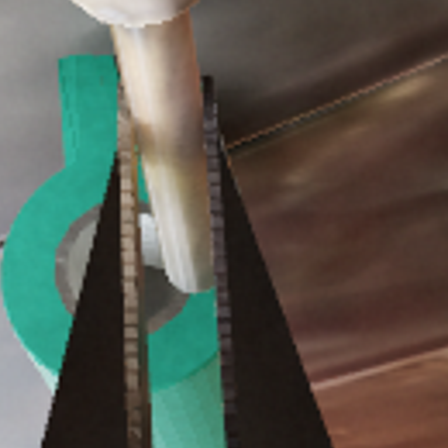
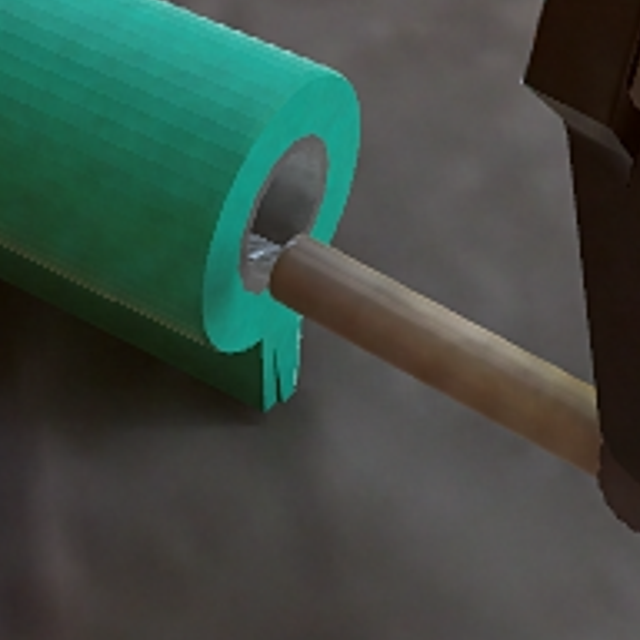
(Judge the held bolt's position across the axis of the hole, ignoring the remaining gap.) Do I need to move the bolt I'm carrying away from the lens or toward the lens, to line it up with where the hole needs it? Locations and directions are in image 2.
I need to move it away from the lens.

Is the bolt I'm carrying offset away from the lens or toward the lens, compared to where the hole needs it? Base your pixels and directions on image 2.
It's offset toward the lens.

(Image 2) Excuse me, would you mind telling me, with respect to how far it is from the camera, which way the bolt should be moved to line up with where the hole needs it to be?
Farther from the camera

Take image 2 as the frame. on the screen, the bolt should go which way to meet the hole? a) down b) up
b

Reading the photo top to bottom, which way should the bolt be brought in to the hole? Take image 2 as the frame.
Toward the top

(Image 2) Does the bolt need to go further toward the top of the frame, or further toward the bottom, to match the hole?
Further toward the top

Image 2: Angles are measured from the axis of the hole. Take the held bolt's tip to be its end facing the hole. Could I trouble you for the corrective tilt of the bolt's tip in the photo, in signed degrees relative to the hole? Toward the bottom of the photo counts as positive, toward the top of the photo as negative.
+3°

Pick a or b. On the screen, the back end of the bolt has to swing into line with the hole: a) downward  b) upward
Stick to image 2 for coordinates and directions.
b
